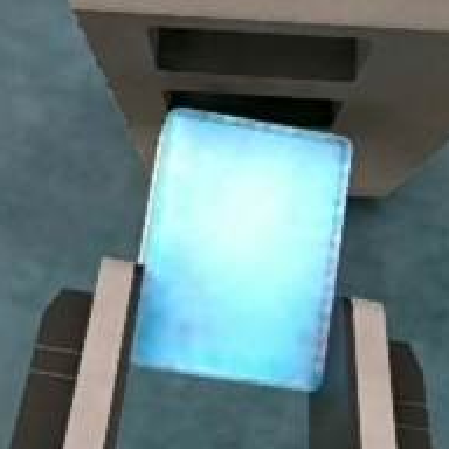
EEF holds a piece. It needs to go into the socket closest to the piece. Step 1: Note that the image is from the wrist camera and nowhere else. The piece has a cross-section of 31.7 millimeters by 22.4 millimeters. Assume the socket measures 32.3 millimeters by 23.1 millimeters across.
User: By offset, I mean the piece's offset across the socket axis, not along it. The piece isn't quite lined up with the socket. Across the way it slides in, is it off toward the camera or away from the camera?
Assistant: toward

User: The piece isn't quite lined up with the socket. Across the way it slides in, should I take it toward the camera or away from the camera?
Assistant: away

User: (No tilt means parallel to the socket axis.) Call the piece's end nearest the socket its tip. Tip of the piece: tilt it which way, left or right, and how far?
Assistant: 5° to the left

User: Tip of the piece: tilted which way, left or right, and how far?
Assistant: 5° to the right

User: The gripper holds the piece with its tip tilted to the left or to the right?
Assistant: The tip is tilted to the right.
